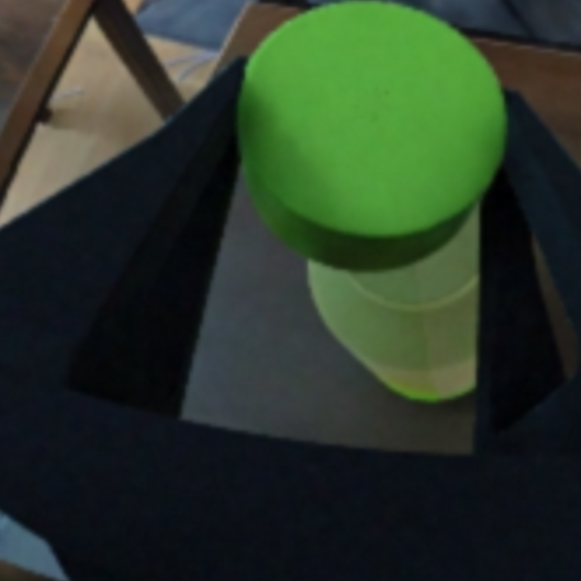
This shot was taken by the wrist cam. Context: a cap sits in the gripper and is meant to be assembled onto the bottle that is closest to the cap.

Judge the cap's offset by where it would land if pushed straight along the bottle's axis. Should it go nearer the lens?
Yes
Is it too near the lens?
No
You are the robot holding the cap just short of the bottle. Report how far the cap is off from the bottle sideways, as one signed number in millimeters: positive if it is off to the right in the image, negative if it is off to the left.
-7 mm
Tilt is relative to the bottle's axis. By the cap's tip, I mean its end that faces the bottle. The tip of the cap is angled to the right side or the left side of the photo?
It is angled to the left side.
